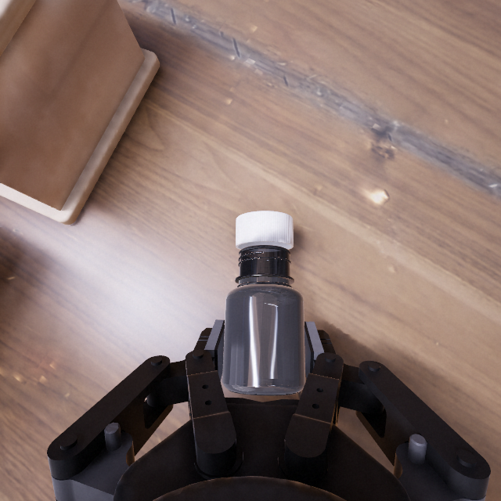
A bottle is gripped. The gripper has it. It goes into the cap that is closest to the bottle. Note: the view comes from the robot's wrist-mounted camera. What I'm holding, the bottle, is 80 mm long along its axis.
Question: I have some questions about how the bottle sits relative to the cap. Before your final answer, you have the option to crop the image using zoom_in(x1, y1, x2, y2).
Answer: zoom_in(130, 140, 370, 380)
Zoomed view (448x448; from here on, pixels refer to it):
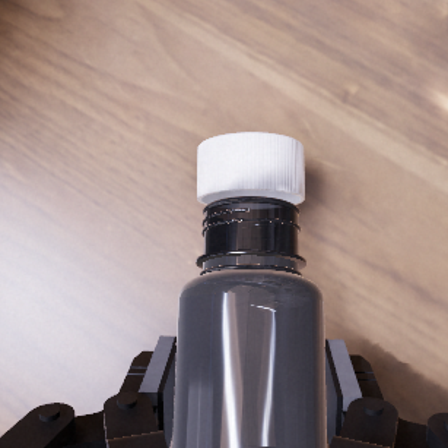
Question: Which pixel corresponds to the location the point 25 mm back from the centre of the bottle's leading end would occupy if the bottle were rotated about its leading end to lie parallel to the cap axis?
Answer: [251, 284]
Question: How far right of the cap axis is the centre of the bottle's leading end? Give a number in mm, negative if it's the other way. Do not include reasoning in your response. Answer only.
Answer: 0.1
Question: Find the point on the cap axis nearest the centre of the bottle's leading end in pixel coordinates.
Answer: [250, 210]
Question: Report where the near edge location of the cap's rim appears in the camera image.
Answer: [250, 189]
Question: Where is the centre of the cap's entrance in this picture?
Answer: [250, 200]
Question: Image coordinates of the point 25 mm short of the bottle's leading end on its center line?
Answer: [250, 283]
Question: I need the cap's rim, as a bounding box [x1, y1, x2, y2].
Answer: [202, 189, 300, 208]
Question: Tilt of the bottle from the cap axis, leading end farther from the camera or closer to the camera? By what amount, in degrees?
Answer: 6.5° farther
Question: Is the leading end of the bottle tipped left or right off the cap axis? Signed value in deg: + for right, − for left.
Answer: 0.5
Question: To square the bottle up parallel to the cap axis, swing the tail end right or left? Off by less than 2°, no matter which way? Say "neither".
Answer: neither
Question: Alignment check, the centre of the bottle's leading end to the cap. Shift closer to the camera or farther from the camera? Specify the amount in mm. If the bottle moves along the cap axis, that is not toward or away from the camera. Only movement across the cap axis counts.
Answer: Hard to tell from this view: probably between 3.0 mm closer and 8.0 mm farther. I'd look again from closer, or from another side.
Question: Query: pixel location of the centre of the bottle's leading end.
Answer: [251, 209]
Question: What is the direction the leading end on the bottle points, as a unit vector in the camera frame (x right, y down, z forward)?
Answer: [0.02, -0.96, 0.29]
